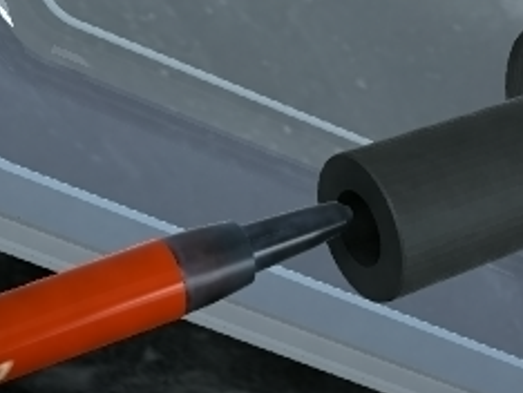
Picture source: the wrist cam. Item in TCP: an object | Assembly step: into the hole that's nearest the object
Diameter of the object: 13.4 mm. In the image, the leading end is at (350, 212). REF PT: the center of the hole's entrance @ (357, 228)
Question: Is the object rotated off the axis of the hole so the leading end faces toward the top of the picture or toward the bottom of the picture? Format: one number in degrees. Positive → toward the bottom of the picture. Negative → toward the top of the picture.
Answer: -1
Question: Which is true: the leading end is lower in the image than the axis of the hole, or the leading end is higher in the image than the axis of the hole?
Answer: higher
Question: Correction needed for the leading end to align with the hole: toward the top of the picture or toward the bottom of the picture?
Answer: down
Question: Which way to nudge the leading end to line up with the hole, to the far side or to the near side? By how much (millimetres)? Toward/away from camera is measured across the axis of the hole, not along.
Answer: 3.5 mm to the far side
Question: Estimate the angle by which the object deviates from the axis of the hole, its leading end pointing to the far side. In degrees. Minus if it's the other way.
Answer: 1
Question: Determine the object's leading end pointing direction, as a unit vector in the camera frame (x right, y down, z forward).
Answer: [0.85, -0.22, 0.48]
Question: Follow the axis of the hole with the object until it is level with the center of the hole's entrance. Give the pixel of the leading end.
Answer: (360, 209)
